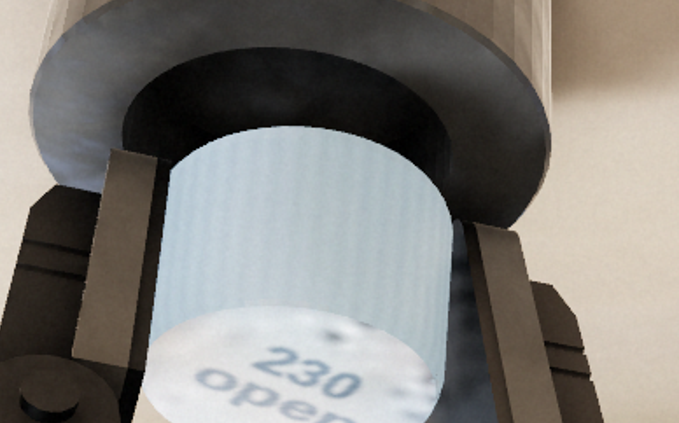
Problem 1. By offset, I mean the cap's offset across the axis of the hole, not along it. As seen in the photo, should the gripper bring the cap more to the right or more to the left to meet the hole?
It should bring it more to the left.
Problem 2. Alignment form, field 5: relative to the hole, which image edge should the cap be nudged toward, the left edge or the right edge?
Left edge
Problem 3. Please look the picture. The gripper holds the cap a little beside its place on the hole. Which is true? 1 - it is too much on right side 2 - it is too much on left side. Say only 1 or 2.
1
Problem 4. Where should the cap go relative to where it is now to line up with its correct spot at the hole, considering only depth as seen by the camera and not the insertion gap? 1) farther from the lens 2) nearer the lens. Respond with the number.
2
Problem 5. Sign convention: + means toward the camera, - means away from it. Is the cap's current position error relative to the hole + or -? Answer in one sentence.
The error is -.
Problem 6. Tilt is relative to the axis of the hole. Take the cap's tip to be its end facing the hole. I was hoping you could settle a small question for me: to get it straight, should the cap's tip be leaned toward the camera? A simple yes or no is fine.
Yes
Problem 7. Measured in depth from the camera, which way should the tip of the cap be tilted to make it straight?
Toward the camera
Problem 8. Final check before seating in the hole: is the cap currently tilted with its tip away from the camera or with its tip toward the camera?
It is tilted with its tip 4° away from the camera.
